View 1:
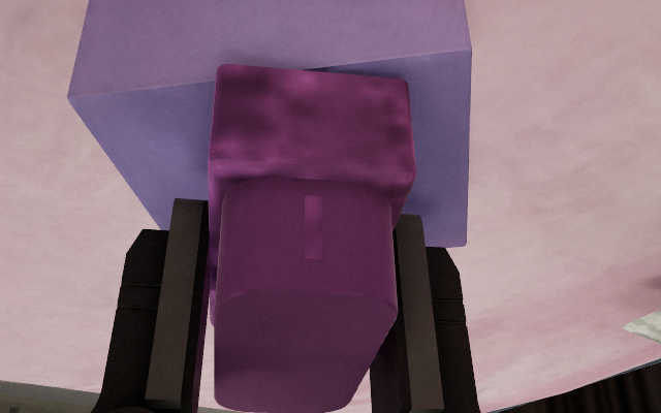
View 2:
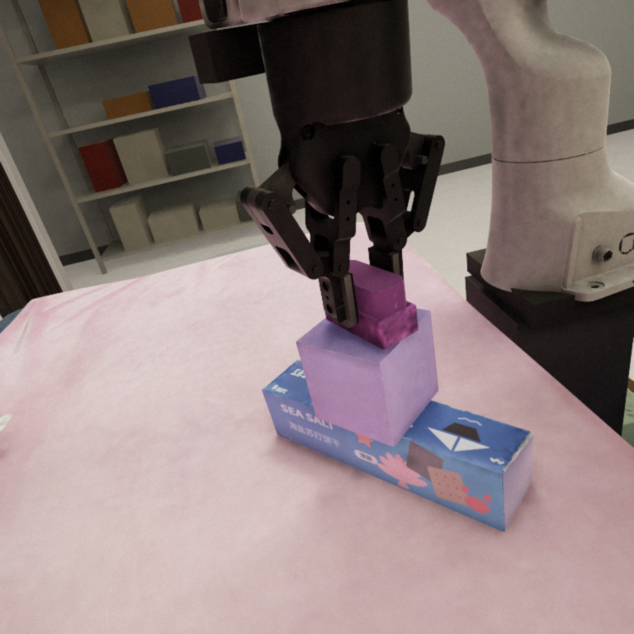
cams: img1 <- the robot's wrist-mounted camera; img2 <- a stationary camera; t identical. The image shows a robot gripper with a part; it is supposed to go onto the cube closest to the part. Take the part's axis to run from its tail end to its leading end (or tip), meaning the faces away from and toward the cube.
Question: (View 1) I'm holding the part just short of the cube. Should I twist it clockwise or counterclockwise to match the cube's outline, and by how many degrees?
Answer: Counterclockwise, 16.7 degrees.
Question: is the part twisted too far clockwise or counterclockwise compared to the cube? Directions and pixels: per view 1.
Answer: clockwise
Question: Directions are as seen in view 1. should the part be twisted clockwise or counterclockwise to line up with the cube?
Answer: counterclockwise
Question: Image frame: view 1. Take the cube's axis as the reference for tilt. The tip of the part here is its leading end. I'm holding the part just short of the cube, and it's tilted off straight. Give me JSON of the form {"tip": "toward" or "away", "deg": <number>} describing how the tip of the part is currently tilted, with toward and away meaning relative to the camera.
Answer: {"tip": "away", "deg": 1.6}
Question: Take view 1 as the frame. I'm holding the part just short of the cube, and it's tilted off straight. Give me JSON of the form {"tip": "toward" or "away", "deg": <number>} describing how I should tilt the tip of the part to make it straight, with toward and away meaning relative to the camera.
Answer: {"tip": "toward", "deg": 1.6}
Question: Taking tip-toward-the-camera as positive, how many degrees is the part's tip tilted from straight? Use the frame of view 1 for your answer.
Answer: -1.6 degrees
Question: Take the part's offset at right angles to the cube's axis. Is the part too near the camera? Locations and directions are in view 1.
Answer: Yes
